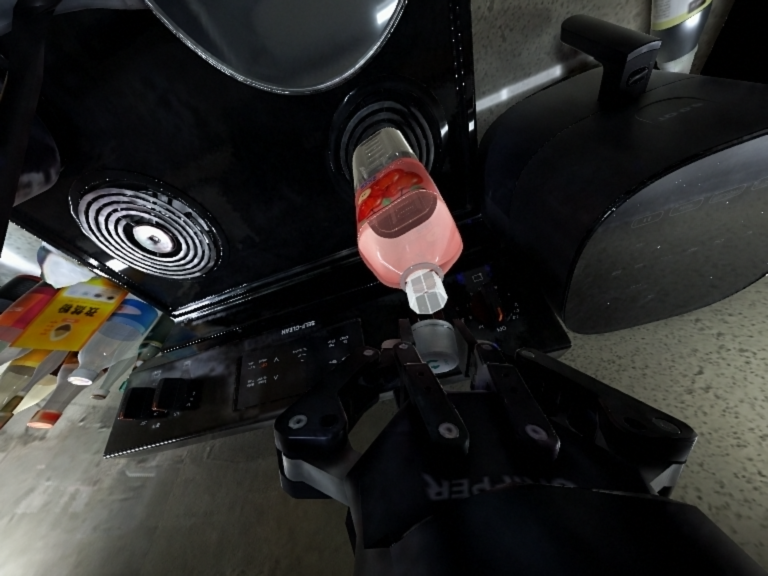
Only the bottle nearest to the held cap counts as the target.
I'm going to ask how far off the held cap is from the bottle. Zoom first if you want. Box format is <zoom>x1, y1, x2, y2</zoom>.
<zoom>360, 270, 470, 380</zoom>
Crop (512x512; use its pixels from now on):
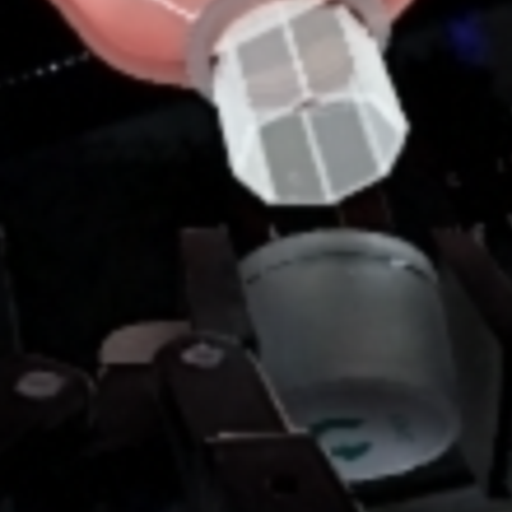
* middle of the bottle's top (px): [319, 152]
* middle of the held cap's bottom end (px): [328, 289]
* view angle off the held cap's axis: 58°
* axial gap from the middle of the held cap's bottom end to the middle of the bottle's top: 14.0 mm
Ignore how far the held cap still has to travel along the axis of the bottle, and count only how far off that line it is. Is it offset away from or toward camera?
Away
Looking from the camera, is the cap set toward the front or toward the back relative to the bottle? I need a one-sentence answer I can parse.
It is set toward the back.
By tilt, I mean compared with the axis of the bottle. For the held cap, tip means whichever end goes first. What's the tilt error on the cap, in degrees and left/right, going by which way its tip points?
6° right
